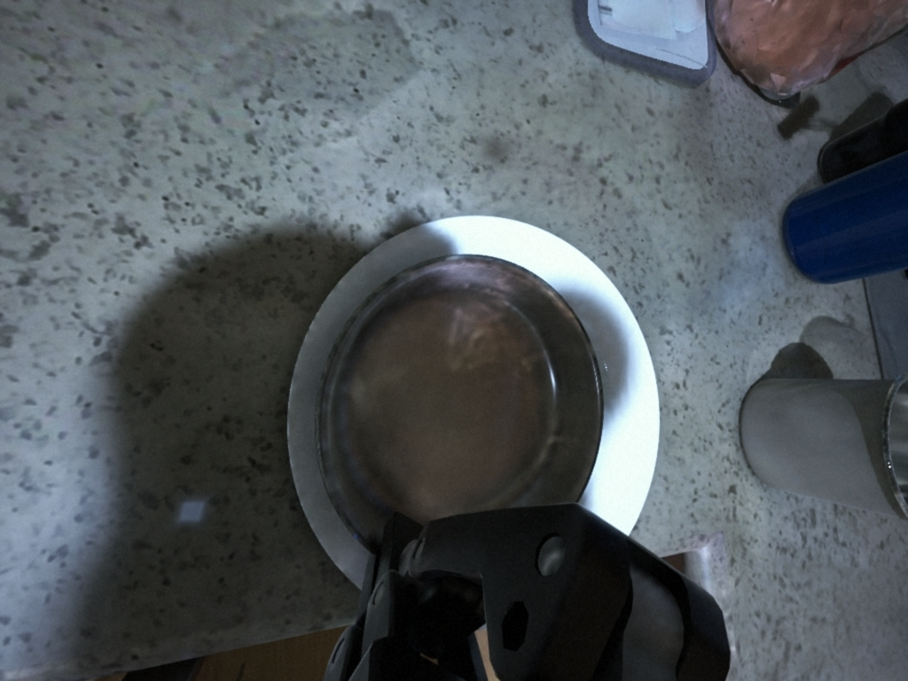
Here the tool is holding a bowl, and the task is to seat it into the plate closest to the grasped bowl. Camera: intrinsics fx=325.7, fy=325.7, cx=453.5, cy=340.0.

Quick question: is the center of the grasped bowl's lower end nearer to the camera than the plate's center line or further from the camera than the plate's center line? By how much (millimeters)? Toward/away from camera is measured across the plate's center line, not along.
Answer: nearer, 32.1 mm
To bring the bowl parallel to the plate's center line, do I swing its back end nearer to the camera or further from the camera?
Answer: nearer
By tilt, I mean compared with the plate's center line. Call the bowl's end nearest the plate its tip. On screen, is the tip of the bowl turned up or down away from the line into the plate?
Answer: up
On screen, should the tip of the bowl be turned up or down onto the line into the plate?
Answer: down
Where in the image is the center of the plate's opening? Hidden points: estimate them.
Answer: (508, 407)
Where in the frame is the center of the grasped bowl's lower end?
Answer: (460, 403)
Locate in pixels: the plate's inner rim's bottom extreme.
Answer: (479, 620)
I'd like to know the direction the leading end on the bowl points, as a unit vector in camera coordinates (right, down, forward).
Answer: [-0.40, 0.06, 0.92]
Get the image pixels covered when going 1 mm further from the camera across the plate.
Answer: 1.6
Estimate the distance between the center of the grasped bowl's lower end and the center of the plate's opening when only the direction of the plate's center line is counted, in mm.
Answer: 11.3 mm
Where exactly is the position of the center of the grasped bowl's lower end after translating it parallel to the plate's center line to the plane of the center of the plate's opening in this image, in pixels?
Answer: (453, 401)
